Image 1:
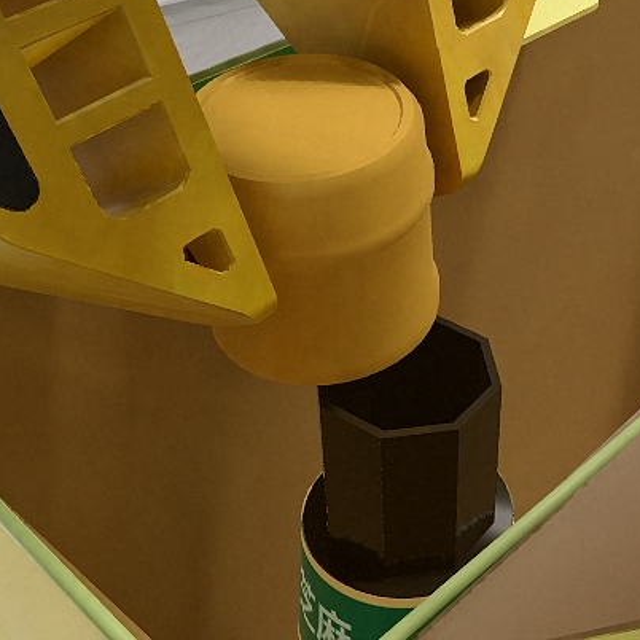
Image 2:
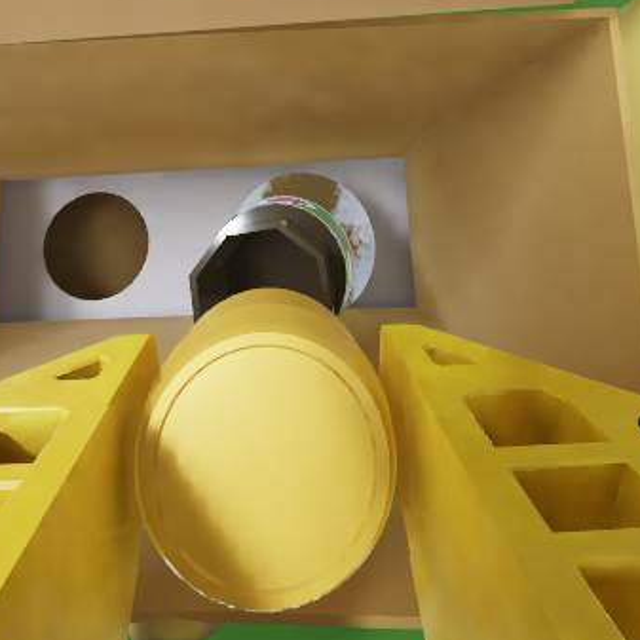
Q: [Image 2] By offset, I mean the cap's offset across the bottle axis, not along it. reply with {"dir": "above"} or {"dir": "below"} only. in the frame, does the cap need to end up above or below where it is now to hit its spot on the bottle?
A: {"dir": "above"}
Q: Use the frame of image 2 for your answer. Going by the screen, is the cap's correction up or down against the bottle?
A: The correction is up on the screen.
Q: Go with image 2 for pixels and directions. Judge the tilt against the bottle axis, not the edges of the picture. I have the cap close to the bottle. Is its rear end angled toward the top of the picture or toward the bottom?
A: Top
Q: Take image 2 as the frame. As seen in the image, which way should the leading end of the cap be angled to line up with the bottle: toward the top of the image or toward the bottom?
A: top
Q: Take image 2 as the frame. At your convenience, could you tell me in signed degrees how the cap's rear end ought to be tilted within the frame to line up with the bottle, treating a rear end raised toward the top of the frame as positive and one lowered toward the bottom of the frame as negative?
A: -2°
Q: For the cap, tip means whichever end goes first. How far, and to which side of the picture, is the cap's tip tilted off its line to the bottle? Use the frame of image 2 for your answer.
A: 6° to the left
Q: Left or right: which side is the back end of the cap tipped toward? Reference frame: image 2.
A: Right
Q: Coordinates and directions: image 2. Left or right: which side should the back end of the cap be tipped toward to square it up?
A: Left
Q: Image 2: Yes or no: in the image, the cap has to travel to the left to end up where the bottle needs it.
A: Yes
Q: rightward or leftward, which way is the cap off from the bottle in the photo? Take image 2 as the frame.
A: rightward
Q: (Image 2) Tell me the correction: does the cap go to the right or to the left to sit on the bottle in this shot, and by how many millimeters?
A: To the left, 2.5 millimeters
